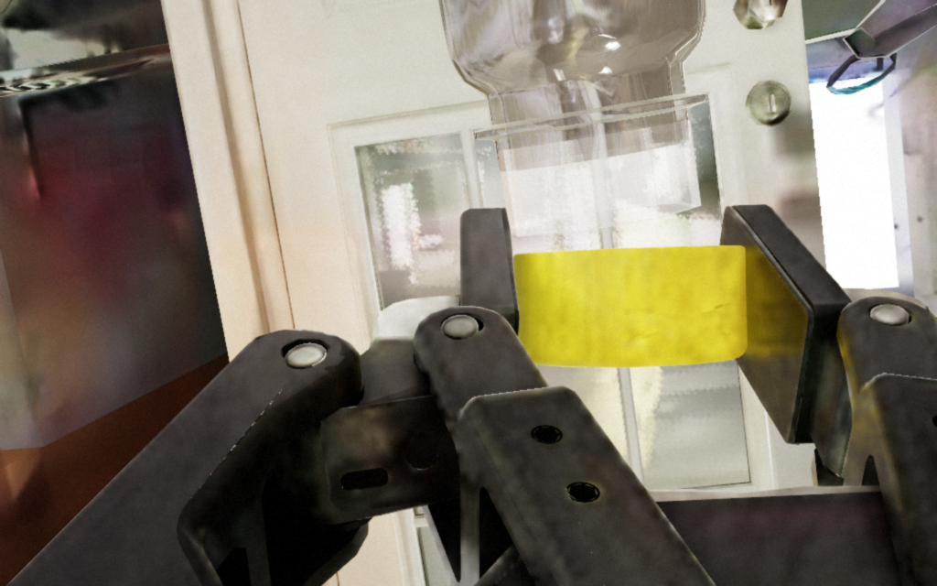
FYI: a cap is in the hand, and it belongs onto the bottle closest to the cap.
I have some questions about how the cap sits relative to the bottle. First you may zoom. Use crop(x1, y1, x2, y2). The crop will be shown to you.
crop(440, 110, 910, 580)
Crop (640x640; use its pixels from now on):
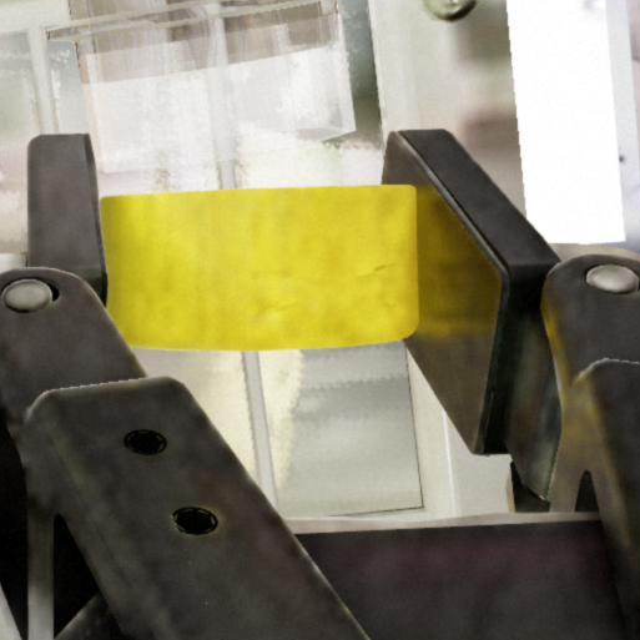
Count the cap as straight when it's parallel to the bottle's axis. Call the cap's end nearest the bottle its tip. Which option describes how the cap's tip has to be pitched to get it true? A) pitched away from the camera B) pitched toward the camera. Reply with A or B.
B
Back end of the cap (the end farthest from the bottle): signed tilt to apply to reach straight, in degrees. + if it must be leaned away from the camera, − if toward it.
8°
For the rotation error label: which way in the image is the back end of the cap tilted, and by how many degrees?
Left, 6°
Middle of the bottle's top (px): (221, 149)
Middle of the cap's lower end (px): (255, 191)
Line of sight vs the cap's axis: 89°
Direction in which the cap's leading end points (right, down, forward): [-0.03, -1.00, -0.02]
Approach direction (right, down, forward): [-0.15, -0.98, -0.14]
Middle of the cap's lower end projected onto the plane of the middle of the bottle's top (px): (249, 145)
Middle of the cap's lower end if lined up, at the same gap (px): (227, 195)
